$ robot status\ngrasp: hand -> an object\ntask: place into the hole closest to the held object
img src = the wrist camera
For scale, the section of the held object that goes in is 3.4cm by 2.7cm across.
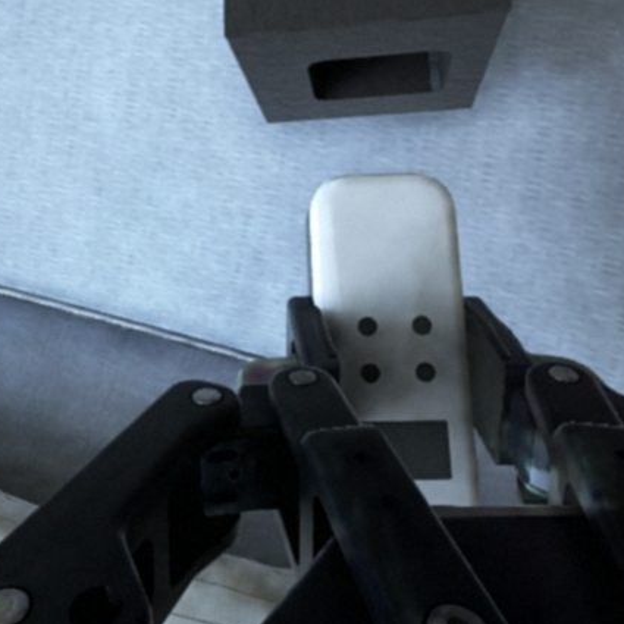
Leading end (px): (373, 182)
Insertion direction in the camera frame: [-0.01, -0.97, 0.23]
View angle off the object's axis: 77°
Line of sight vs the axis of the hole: 68°
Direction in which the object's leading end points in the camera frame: [-0.02, -0.98, 0.22]
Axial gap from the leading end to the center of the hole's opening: 27 mm
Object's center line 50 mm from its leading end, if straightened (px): (385, 388)
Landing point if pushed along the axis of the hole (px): (367, 80)
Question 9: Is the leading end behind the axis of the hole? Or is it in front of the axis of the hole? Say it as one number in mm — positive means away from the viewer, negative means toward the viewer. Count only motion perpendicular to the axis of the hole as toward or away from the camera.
+2
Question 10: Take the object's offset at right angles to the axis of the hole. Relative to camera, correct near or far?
Near
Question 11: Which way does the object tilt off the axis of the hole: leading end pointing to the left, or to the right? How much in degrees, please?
0°
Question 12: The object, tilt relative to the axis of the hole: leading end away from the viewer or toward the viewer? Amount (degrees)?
Toward, 1°
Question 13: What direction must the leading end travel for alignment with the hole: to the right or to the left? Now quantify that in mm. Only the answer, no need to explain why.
Right, 3 mm
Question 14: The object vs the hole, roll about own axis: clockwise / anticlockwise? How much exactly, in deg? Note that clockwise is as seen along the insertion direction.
Clockwise, 10°
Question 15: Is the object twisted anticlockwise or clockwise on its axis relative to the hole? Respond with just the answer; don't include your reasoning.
Clockwise
